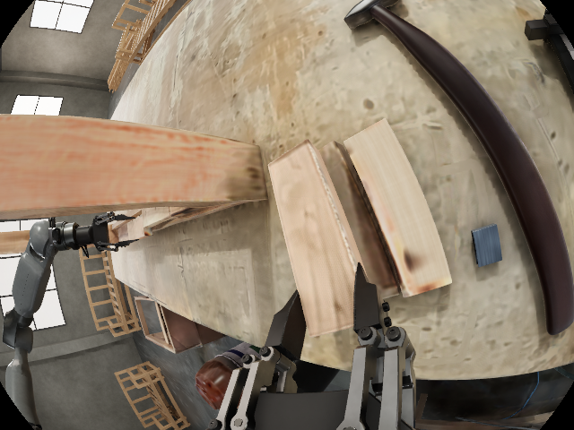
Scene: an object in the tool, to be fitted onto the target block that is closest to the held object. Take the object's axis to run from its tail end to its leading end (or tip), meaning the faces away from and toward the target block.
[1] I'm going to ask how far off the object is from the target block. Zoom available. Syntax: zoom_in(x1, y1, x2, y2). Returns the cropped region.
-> zoom_in(130, 50, 460, 380)
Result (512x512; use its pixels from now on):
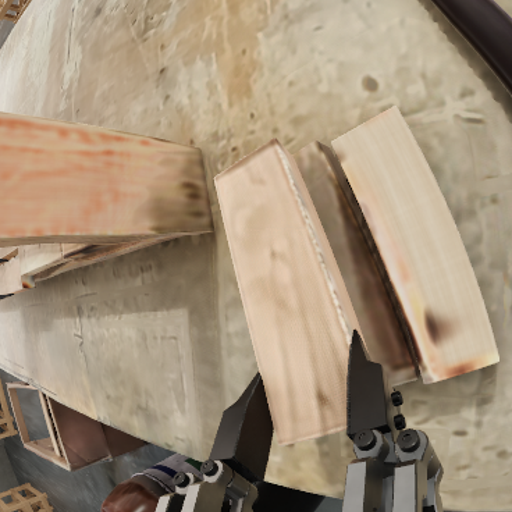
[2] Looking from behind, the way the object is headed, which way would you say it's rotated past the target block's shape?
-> Counterclockwise.
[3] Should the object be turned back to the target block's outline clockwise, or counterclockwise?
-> clockwise
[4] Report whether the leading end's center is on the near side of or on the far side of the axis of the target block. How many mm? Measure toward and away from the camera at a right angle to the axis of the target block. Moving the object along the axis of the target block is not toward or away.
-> Far side, 7 mm
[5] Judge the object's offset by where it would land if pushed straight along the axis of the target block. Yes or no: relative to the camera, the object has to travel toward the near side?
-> Yes
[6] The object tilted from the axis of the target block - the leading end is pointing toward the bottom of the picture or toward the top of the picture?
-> Down
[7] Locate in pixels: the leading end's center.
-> [298, 283]
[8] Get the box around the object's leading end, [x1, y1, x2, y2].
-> [234, 156, 388, 440]
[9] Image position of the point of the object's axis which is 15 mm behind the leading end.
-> [285, 276]
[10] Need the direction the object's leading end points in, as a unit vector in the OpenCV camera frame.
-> [0.56, 0.30, 0.77]
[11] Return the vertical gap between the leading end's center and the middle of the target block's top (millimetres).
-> 35 mm
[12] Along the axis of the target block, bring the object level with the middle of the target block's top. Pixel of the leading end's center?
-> [324, 276]
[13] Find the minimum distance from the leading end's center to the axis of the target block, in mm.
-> 7 mm
